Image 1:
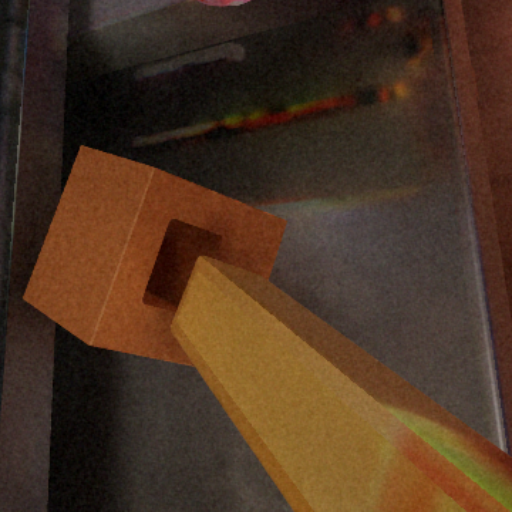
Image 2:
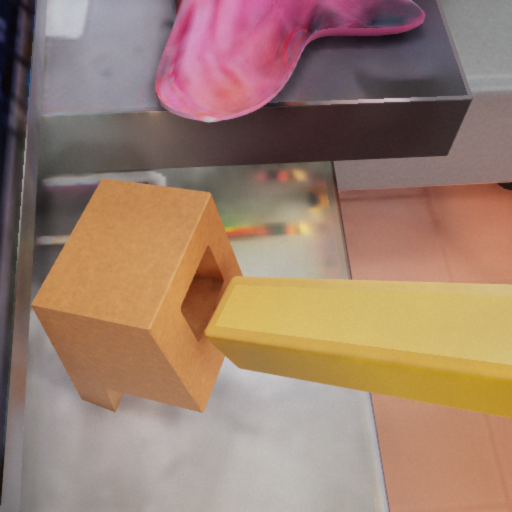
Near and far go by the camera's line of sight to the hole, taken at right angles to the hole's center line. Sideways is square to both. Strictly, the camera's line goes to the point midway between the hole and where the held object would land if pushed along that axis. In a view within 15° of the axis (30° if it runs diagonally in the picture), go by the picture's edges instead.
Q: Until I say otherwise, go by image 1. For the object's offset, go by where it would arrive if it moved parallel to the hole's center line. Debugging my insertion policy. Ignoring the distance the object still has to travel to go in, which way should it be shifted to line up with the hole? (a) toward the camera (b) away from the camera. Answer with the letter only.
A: a
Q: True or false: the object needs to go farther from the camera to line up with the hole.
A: False
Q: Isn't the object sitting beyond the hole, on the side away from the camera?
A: Yes
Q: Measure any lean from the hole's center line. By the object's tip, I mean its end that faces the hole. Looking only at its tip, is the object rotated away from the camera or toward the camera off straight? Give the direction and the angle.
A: Away from the camera, 21°
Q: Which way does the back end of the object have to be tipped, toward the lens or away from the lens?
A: Away from the lens
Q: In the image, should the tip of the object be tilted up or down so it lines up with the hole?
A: down
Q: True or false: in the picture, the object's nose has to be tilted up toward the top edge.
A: False
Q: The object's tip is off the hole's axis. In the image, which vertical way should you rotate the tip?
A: Down
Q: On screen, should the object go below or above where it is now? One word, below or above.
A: above
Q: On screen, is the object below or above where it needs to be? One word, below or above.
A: below
